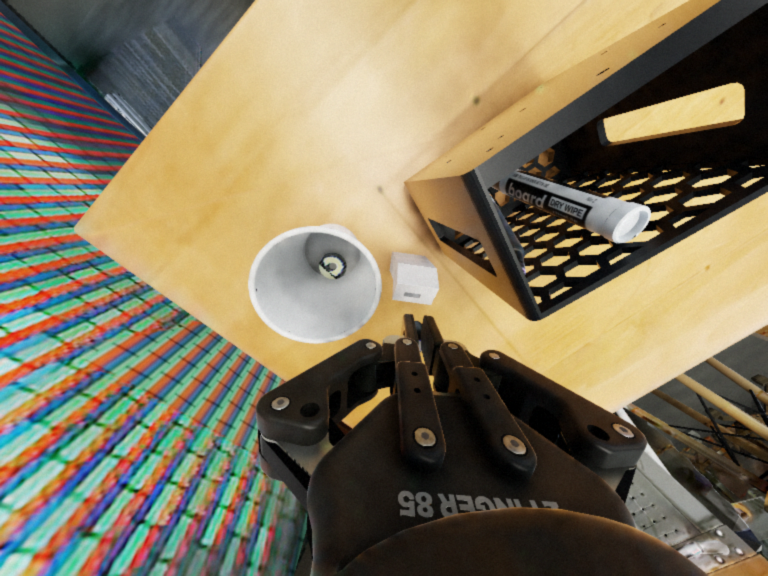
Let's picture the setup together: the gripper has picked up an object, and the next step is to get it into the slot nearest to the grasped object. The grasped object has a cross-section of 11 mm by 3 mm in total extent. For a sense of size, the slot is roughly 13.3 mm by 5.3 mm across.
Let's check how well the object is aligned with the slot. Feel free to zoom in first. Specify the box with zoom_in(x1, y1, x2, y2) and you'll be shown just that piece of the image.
zoom_in(370, 260, 470, 360)
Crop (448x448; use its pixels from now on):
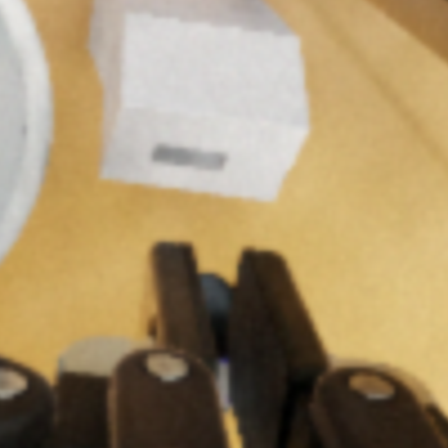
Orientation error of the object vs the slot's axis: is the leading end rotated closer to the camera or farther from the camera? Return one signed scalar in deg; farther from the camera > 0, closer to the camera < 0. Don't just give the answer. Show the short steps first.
If it were straight, the object would be seen about 57° from end-on
It's seen about 62° from end-on
Its tail end leans 62 - 57 = 5° farther from the camera, so its leading end points closer to the camera
=> -5
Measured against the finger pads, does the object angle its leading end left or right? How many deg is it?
Hard to tell from this view: probably between 6° left and 50° right. A closer look or another angle would help.
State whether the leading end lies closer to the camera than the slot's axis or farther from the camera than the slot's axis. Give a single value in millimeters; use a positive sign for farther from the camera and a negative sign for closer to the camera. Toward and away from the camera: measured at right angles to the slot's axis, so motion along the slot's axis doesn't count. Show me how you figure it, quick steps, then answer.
Leading end at [204, 275], slot at [188, 157]
Gap along the axis ≈ 26.1 mm
Pushed straight in, it lands at [200, 151]
Its miss has a component of 6.5 px closer to the camera
Scale that way ≈ 3.51 px/mm
Offset = 6.5 / 3.51 = 1.9 mm
=> -1.9
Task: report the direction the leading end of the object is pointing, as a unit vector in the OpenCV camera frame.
[0.11, -0.81, 0.58]
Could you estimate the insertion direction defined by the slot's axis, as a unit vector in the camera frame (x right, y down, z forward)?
[0.05, -0.76, 0.65]
